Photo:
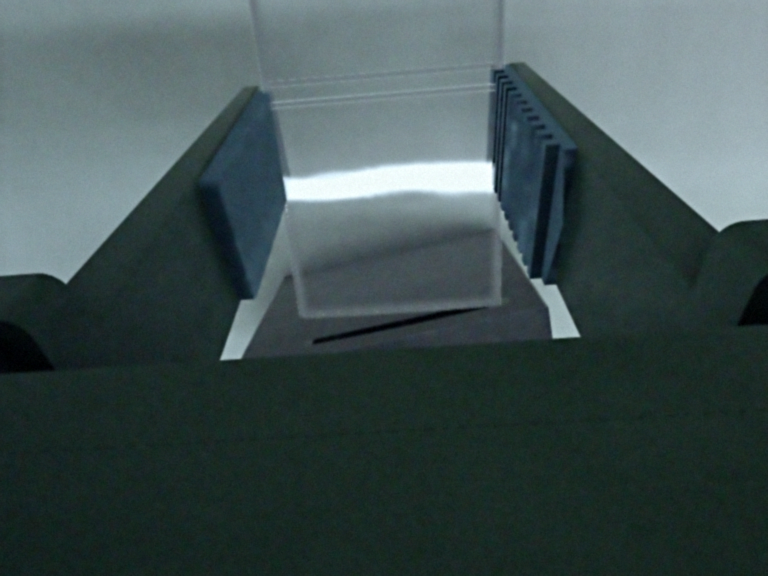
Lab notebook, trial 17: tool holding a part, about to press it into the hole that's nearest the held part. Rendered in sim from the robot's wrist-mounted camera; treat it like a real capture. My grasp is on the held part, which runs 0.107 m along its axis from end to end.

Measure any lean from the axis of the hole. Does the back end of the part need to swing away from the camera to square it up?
Yes
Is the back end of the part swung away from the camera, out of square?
No
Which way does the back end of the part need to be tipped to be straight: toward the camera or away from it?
The back end needs to be tipped away from the camera.
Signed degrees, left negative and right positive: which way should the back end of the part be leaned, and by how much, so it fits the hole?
-9.5°
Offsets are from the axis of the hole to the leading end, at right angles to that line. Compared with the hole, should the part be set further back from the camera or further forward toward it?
Further back
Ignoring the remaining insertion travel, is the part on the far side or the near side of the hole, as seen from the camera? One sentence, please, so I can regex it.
It is on the near side.
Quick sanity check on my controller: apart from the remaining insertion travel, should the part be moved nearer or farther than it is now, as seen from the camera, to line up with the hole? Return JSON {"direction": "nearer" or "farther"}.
{"direction": "farther"}
